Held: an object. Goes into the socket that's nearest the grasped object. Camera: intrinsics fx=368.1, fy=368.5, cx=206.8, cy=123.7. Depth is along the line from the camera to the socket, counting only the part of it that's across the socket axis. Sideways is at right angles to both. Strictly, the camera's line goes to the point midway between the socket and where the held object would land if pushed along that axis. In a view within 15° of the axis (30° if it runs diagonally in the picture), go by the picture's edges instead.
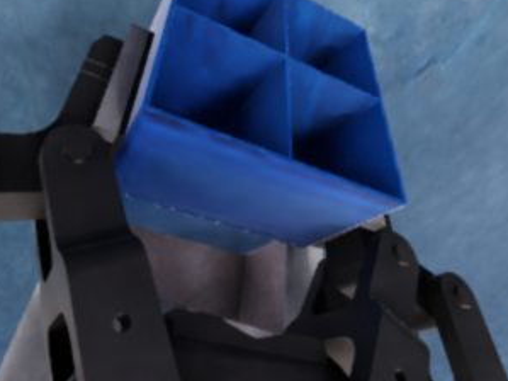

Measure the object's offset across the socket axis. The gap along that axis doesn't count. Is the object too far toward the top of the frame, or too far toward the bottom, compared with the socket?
Too far toward the top

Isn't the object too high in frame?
Yes

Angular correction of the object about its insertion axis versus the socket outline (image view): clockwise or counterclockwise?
clockwise

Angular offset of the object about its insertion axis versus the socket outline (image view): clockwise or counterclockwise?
counterclockwise
